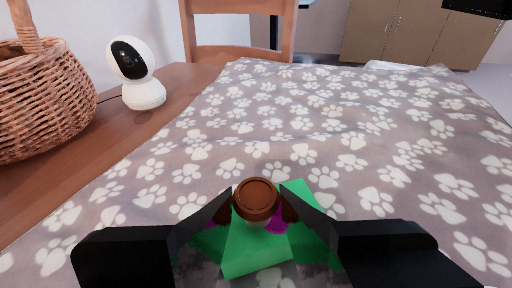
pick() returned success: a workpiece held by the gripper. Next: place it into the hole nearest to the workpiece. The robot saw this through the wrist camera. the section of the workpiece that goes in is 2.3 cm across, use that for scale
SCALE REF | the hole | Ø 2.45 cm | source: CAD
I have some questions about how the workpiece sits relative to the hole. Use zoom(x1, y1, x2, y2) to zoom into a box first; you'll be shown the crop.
zoom(200, 150, 330, 280)
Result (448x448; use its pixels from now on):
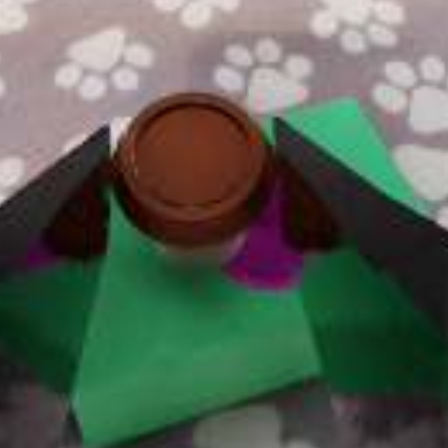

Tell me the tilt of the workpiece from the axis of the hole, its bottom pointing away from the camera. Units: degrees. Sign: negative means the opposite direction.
+8

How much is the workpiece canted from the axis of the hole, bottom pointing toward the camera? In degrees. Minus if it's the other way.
-8

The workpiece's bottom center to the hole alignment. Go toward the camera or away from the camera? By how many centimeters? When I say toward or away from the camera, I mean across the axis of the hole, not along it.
away, 0.17 cm

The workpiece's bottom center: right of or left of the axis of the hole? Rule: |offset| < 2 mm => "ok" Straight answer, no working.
left

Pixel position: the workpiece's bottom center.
(198, 227)

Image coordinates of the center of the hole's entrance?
(268, 226)

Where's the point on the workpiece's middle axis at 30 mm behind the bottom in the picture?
(192, 157)

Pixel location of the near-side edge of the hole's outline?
(271, 281)

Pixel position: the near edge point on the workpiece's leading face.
(197, 274)

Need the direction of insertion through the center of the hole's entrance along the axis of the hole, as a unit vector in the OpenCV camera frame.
[0.04, 0.78, 0.63]

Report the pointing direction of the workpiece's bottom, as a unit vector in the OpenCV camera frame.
[0.05, 0.68, 0.73]

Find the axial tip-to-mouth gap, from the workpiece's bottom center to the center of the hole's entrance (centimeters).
0.25 cm

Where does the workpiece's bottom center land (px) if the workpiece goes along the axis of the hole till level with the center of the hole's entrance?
(199, 233)
